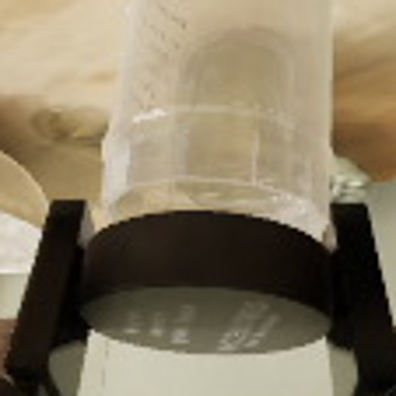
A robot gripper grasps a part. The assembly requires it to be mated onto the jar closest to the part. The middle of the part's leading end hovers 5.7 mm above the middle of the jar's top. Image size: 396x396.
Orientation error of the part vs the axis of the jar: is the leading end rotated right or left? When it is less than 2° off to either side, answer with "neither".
neither
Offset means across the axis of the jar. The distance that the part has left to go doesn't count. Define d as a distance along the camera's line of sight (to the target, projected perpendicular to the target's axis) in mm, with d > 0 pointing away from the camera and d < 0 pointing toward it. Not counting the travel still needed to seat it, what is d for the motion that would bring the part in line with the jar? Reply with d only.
-8
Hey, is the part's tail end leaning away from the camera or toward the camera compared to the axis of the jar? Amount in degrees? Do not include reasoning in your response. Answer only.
toward, 5°
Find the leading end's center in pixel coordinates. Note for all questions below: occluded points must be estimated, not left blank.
(207,264)
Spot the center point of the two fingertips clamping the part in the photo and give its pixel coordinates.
(207,221)
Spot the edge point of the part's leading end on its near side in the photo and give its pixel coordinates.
(210,208)
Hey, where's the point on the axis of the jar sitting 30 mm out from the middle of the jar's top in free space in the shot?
(202,382)
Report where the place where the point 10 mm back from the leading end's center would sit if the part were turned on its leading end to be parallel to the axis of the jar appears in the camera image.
(204,312)
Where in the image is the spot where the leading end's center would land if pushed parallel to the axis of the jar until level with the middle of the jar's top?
(209,237)
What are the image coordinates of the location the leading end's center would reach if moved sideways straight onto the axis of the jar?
(210,252)
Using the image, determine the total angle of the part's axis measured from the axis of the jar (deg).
5°
